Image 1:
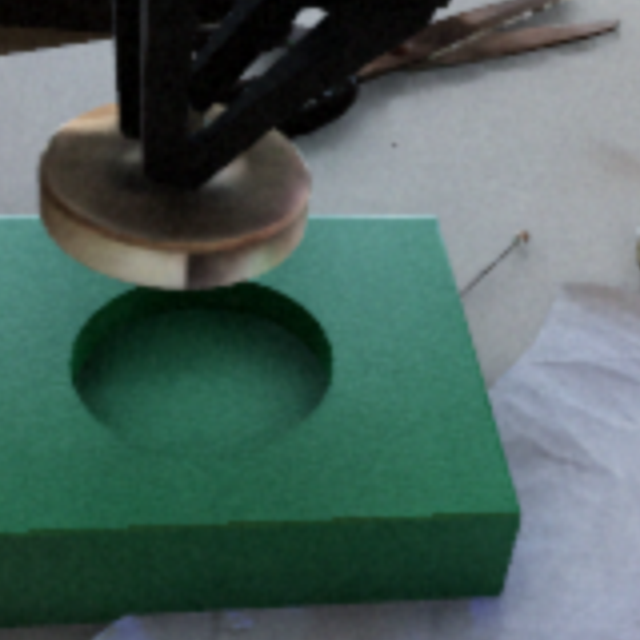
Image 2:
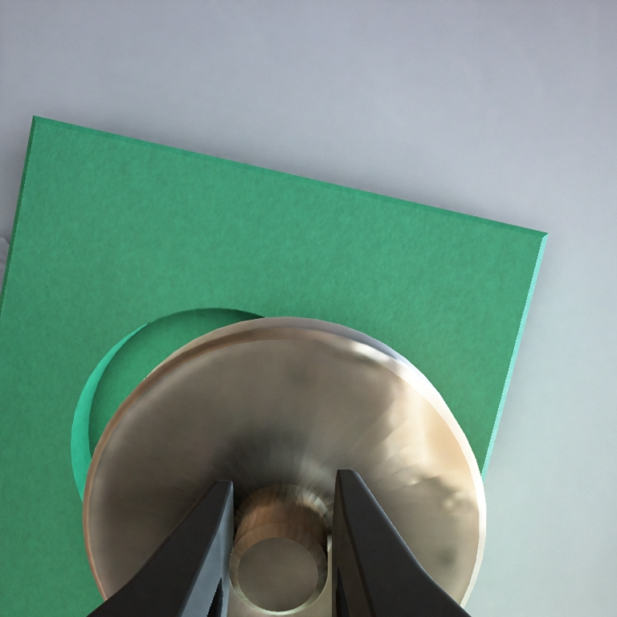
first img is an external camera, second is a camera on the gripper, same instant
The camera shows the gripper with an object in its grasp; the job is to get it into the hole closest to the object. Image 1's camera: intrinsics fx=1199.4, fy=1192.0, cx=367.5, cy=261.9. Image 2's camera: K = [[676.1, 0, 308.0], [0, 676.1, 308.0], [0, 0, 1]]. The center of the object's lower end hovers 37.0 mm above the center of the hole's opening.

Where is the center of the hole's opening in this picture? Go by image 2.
(214, 451)
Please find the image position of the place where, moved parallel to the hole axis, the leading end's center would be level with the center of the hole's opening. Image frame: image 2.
(292, 438)
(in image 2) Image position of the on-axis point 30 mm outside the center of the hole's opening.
(193, 497)
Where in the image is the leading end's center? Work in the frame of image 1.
(175, 208)
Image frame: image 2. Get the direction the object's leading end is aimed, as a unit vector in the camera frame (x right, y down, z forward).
[0.02, -0.16, 0.99]
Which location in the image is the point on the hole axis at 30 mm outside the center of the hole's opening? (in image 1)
(204, 271)
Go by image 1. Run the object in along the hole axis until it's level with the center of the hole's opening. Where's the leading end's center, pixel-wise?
(176, 314)
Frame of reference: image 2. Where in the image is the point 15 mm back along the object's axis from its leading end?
(282, 534)
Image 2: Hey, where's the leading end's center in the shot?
(287, 495)
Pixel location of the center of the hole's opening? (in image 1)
(203, 357)
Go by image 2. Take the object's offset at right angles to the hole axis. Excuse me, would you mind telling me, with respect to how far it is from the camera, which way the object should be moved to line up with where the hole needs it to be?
Farther from the camera
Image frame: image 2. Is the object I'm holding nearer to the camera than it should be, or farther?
It's nearer than it should be.
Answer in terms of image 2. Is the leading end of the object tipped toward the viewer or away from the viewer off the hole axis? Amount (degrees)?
Toward, 4°
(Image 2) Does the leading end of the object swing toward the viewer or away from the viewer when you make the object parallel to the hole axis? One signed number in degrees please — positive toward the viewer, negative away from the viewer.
-4
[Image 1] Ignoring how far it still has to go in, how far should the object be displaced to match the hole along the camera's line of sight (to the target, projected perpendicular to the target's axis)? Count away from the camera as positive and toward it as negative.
-18 mm
